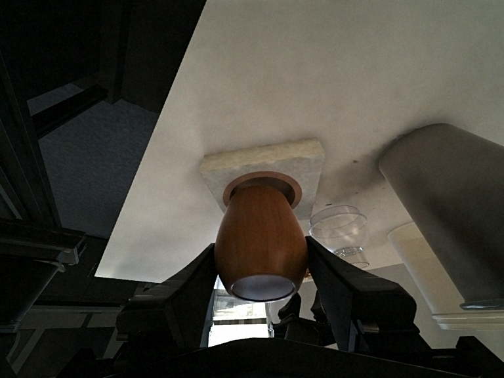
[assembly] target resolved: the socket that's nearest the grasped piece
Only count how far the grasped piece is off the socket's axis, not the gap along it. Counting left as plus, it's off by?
5.1 mm
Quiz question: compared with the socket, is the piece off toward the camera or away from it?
Away from it
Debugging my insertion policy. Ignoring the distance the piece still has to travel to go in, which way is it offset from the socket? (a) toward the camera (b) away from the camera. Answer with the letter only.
b
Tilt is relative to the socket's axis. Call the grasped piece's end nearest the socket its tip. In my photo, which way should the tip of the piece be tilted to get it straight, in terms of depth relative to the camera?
Toward the camera
